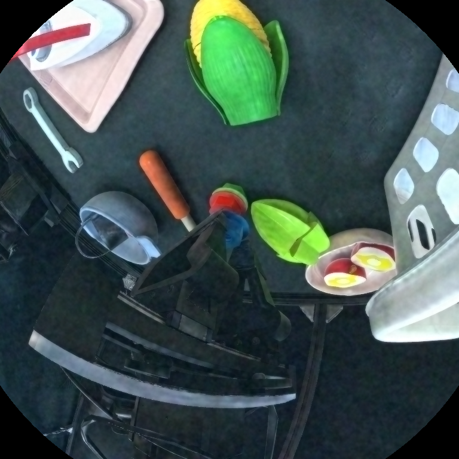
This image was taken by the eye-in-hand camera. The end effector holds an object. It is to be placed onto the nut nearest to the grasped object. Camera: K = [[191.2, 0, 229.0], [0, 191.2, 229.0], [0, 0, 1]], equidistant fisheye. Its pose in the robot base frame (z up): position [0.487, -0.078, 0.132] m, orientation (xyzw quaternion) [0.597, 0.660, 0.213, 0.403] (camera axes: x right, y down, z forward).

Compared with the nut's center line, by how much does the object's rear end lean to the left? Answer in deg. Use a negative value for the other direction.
-1
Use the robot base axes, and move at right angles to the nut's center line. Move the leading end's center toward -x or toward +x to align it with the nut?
+x
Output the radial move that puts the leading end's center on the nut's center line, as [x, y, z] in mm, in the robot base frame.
[3.7, -8.2, 0.0]
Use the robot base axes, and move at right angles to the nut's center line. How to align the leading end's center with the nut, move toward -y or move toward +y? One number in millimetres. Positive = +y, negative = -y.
-8.2
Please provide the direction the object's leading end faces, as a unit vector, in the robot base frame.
[0.07, -0.03, -1.00]
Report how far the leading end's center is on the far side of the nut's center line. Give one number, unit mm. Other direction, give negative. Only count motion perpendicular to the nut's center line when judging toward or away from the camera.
-5.9
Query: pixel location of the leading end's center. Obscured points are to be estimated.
x=228, y=225
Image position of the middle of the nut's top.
x=223, y=215
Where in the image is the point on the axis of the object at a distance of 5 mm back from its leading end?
x=226, y=230
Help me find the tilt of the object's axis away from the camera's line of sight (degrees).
49°
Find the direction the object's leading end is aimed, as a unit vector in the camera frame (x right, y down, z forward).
[0.25, -0.73, 0.64]
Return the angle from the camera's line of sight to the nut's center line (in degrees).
51°
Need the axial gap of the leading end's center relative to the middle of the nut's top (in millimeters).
13.0 mm
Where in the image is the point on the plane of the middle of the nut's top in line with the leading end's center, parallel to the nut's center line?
x=232, y=214
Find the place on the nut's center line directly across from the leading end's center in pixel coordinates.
x=219, y=226
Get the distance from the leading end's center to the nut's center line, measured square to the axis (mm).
9.0 mm
